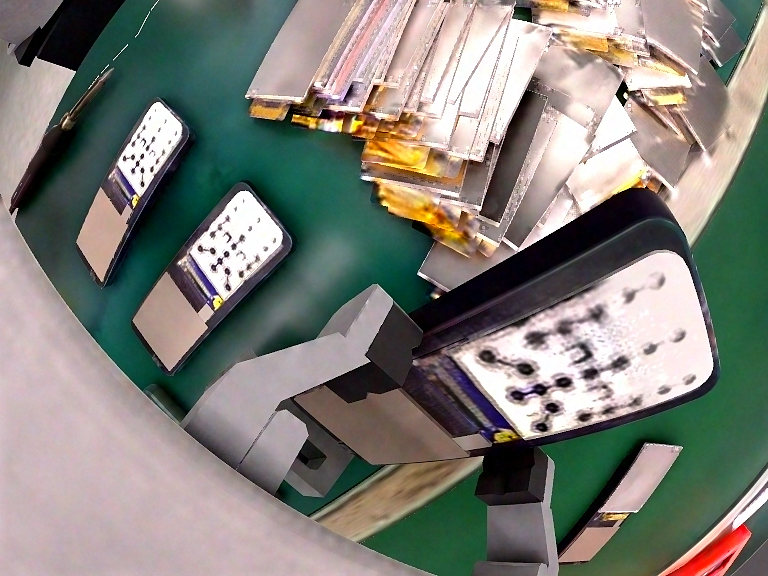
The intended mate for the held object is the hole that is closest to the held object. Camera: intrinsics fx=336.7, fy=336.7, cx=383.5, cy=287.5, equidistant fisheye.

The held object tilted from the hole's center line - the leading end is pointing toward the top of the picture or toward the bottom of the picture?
up
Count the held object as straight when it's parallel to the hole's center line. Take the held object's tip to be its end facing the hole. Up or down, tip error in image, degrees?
Up 6°
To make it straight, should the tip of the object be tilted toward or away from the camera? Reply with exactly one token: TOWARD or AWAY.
AWAY
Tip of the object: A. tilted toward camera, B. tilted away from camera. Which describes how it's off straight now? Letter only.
A
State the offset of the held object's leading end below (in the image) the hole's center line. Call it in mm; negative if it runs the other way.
7
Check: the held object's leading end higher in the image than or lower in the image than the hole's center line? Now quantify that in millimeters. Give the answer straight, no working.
7 mm lower
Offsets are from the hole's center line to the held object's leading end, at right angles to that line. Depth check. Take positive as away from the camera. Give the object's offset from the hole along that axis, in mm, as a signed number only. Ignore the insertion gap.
+10
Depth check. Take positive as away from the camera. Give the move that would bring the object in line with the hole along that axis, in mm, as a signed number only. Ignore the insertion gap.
-10
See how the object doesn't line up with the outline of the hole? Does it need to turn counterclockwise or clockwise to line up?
clockwise
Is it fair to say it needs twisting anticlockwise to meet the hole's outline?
No
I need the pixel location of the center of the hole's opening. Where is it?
(281, 428)
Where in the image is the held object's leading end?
(328, 424)
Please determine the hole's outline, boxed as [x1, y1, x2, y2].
[241, 383, 324, 469]
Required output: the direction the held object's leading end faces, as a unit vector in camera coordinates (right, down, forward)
[-0.63, 0.42, 0.66]
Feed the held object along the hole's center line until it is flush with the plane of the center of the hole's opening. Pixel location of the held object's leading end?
(304, 433)
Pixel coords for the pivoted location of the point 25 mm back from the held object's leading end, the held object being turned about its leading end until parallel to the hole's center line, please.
(357, 412)
